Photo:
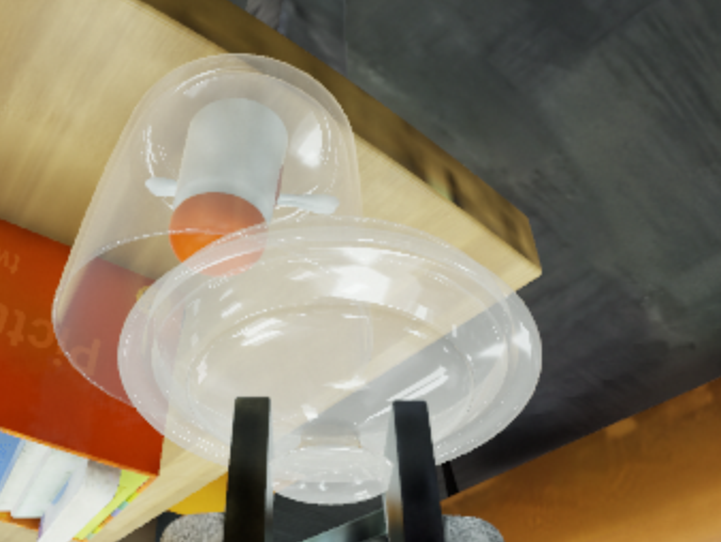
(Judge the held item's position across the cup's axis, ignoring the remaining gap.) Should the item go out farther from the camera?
Yes
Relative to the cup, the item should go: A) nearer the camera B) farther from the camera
B
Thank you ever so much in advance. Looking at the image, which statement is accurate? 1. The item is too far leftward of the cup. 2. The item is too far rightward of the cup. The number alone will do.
2
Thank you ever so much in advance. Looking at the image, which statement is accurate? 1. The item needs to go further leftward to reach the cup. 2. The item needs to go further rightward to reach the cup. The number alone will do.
1
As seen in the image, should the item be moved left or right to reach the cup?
Left
